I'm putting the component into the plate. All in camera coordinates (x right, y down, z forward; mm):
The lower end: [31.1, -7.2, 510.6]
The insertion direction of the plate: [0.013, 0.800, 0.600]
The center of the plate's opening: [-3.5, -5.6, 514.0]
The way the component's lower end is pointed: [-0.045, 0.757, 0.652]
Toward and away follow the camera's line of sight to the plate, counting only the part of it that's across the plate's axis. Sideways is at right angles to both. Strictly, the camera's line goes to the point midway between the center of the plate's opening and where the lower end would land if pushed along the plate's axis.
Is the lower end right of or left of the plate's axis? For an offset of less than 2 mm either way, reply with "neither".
Right
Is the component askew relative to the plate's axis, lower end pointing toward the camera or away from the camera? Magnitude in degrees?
Away, 4°
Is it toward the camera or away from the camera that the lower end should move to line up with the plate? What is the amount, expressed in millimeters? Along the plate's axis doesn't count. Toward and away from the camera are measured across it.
Away, 1.0 mm
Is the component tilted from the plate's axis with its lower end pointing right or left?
Left
